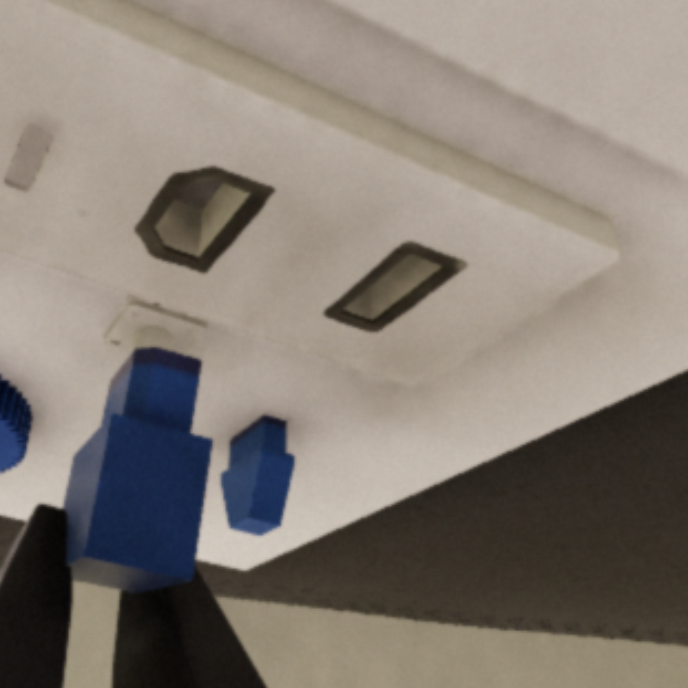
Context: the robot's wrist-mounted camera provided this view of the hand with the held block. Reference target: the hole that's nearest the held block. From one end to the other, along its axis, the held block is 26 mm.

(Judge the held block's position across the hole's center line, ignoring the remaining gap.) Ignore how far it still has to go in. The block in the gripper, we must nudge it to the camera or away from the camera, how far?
Away from the camera, 6.3 mm.

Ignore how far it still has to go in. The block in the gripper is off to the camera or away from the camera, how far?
To the camera, 6.3 mm.

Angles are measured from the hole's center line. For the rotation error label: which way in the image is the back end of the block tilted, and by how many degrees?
Left, 4°

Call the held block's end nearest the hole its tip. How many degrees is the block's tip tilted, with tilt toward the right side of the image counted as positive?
4°

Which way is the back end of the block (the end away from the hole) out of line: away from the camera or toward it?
Away from the camera
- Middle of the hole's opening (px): [196, 219]
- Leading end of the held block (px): [151, 373]
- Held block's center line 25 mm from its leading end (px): [115, 569]
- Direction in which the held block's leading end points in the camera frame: [0.17, -0.90, 0.40]
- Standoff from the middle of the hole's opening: 32.1 mm
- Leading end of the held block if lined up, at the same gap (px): [181, 399]
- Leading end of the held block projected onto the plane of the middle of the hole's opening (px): [171, 189]
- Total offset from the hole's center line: 7.6 mm
